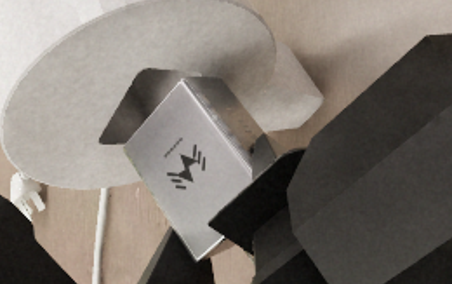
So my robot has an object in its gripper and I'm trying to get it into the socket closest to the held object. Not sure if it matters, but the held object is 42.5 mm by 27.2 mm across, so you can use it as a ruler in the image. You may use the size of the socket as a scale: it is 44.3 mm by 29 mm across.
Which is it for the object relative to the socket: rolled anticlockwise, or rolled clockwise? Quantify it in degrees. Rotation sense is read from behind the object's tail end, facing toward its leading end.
clockwise, 12°
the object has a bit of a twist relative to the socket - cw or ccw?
cw
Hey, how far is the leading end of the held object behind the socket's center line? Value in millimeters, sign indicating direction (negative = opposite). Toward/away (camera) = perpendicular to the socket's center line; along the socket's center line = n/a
2
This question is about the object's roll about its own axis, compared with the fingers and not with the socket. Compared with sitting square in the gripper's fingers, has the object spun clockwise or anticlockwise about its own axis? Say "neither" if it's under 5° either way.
neither
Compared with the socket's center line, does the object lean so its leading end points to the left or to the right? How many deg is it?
left, 10°
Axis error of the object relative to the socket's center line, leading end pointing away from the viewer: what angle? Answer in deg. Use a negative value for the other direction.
-10
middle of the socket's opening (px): (149, 109)
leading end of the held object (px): (171, 113)
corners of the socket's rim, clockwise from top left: (140, 67), (205, 72), (155, 143), (95, 144)
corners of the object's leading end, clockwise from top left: (183, 74), (223, 76), (161, 145), (118, 150)
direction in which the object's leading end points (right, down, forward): [-0.55, -0.74, 0.39]
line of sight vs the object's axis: 67°
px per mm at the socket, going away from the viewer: 1.4
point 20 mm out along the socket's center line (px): (167, 150)
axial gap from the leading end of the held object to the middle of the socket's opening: 5 mm
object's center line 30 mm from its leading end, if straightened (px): (201, 177)
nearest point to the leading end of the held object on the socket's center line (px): (153, 119)
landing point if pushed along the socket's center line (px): (167, 103)
